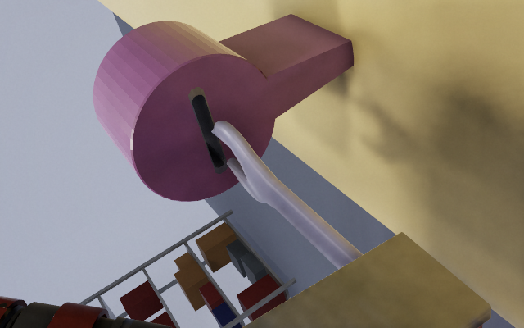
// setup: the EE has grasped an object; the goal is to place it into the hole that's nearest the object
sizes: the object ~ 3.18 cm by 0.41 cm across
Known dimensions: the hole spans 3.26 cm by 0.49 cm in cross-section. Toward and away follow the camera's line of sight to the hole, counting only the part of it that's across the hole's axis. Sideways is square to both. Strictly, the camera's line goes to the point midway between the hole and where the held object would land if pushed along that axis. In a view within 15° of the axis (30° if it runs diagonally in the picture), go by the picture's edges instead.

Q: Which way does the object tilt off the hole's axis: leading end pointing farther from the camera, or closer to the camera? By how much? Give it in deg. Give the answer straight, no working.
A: 5° farther
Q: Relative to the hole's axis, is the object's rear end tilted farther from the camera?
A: no
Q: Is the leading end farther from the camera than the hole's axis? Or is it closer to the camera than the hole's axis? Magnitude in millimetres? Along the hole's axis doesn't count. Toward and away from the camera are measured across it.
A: 4 mm farther
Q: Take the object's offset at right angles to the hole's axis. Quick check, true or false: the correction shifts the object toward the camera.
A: True
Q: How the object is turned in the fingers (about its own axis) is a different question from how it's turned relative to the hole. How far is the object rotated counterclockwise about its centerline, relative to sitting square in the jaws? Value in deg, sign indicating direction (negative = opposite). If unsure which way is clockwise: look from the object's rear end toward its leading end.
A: 2
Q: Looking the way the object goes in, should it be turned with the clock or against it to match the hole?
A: With it
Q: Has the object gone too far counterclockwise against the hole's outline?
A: Yes
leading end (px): [221, 143]
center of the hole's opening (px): [209, 133]
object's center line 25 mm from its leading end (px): [255, 174]
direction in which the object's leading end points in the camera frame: [-0.49, -0.43, 0.76]
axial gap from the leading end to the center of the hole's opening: 4 mm
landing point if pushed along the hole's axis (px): [217, 139]
